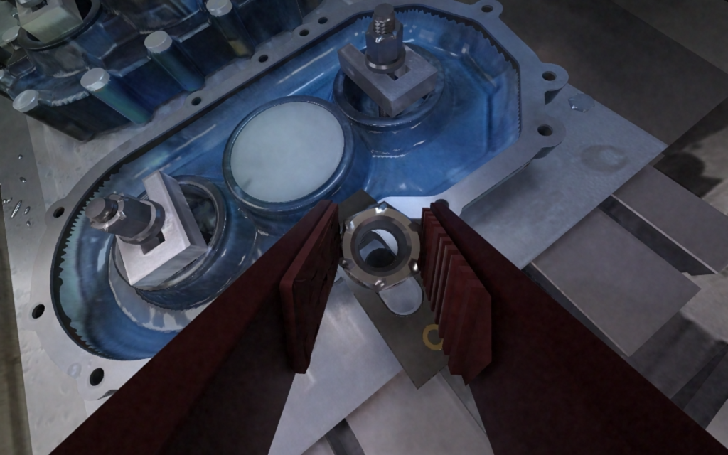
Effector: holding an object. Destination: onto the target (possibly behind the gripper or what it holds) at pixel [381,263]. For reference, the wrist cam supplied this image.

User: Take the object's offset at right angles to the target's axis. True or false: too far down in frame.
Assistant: False
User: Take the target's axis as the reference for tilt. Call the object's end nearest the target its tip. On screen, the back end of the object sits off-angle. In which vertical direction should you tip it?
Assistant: Up
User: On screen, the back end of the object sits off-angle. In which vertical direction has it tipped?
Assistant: Down
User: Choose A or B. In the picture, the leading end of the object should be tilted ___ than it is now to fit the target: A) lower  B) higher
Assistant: A
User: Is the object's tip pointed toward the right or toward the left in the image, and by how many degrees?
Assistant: Toward the left, 4°
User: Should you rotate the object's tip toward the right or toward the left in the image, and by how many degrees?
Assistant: Toward the right, 4°
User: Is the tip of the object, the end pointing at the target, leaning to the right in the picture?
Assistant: No
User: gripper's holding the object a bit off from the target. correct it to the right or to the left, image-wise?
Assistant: to the right
